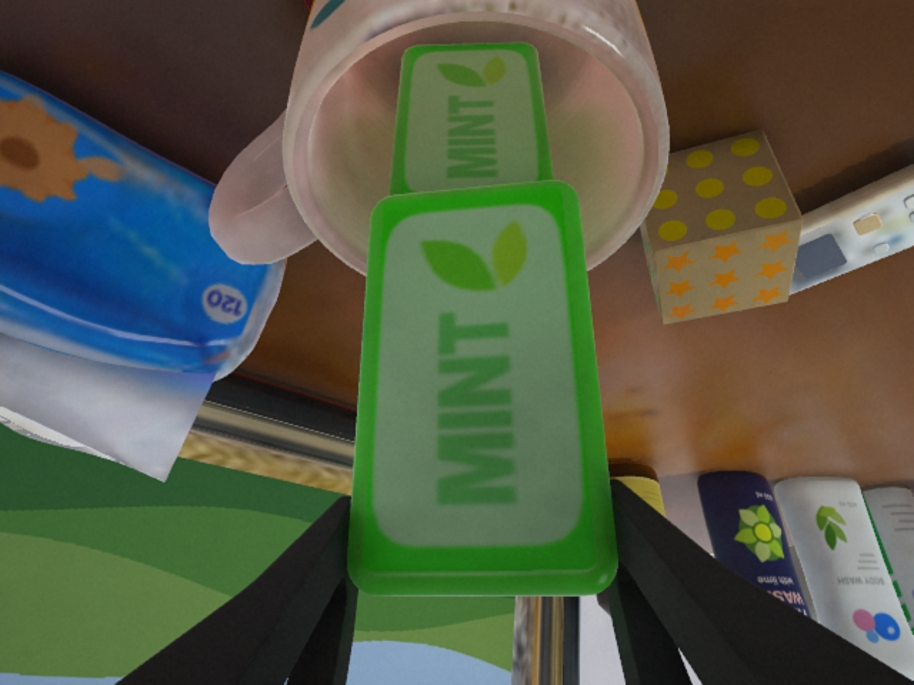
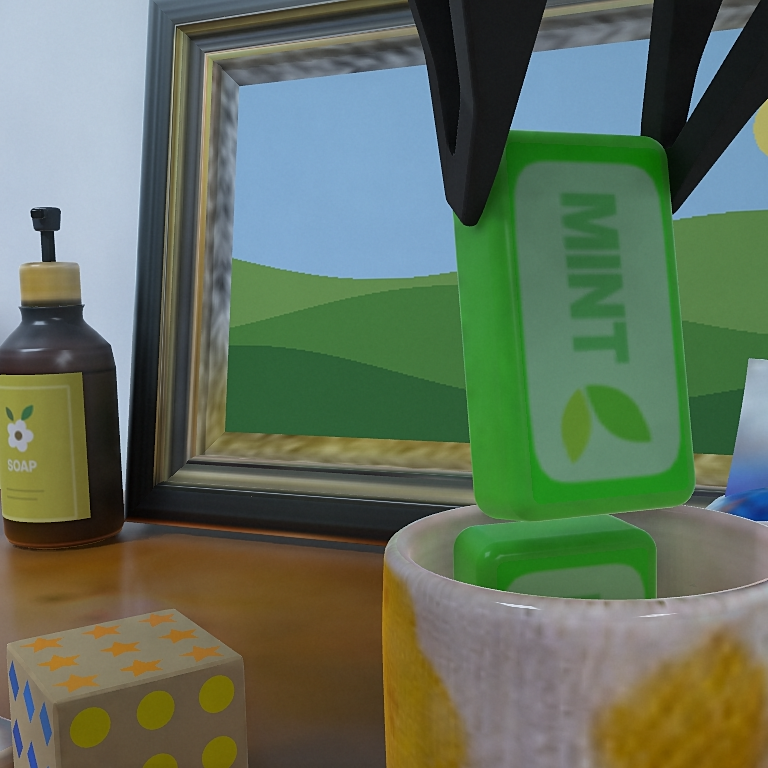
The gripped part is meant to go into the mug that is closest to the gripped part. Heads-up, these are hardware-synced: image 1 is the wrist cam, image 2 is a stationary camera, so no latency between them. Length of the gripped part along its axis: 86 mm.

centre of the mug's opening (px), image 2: [588, 539]
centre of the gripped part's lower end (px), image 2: [586, 513]
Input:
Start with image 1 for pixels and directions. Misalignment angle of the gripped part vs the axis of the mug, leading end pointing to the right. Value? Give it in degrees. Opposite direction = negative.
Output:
0
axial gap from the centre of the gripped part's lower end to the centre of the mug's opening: 6.3 mm
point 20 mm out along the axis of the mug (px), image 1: [475, 253]
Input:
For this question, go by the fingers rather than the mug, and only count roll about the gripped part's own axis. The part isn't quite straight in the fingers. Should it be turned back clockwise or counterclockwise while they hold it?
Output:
It should be turned back clockwise, 6 degrees.
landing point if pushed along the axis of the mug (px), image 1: [475, 193]
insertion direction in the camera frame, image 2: [0.03, 0.99, 0.10]
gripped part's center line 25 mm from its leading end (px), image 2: [577, 403]
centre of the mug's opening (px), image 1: [474, 192]
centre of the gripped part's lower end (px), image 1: [476, 211]
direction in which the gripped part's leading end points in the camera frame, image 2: [0.07, 1.00, -0.06]
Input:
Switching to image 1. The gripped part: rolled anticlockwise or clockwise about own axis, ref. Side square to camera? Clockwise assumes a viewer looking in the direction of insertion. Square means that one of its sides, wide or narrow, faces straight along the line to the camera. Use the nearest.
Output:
anticlockwise
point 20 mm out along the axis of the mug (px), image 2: [588, 453]
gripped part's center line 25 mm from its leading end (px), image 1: [478, 302]
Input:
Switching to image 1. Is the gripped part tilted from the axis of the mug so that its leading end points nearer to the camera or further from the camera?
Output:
nearer
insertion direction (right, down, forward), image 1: [0.00, -0.84, 0.55]
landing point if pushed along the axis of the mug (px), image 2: [586, 539]
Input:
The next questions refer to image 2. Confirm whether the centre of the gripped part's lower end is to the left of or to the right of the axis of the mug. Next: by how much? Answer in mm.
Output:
0.4 mm left
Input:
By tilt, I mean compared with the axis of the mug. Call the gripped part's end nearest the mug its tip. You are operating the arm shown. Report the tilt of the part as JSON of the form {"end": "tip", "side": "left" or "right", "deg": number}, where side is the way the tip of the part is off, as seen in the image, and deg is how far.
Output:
{"end": "tip", "side": "right", "deg": 4}
